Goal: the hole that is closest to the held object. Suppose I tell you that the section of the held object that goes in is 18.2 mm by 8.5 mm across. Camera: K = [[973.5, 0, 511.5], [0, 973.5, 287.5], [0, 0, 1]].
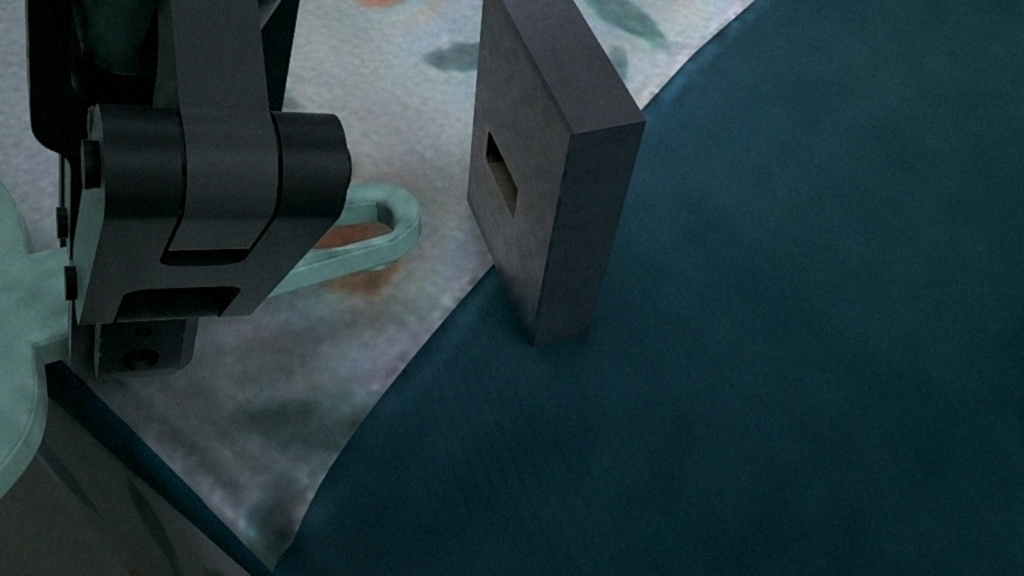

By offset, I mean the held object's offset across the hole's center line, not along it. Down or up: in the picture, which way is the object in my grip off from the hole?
down
